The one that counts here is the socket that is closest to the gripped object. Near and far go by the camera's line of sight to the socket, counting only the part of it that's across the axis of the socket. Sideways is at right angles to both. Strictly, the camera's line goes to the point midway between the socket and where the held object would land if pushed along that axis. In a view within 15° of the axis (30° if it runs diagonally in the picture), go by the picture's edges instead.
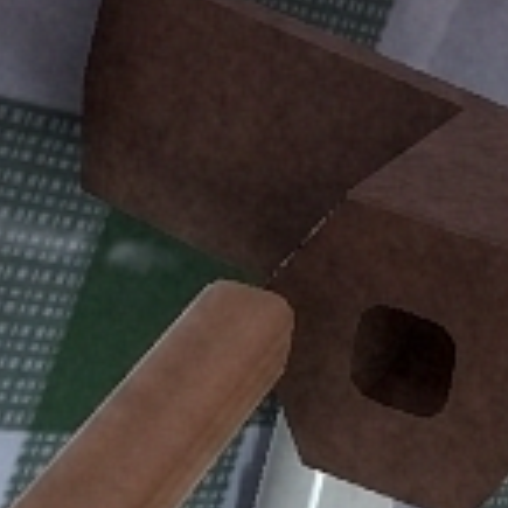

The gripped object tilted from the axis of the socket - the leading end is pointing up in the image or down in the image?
Up
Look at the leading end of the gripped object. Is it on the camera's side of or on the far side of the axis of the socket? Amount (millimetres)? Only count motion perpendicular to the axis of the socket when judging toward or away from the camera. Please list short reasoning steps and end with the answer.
Leading end at [249, 323], socket at [402, 361]
Gap along the axis ≈ 5.6 mm
Pushed straight in, it lands at [288, 294]
Its miss has a component of 46.5 px away from the camera
Scale that way ≈ 13.41 px/mm
Offset = 46.5 / 13.41 = 3.5 mm
Answer: Far side, 3.5 mm
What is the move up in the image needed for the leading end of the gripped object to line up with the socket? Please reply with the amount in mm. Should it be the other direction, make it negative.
-7.7
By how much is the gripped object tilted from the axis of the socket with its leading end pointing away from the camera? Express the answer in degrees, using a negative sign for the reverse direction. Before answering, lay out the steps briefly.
Leading end at [249, 323]
20 mm back along its center line: [138, 458]
If it were straight, that would be at [91, 441]
The difference has a component of 23.9 px towards the camera
At about 14.23 px/mm, that's 23.9 / 14.23 = 1.7 mm
Its back end leans asin(1.7 / 20) = 5° that way, so its leading end points away from the camera
Answer: 5
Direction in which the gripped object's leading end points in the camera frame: [0.39, -0.30, 0.87]
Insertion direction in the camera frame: [0.52, -0.26, 0.81]
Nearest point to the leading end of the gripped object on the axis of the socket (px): [366, 392]
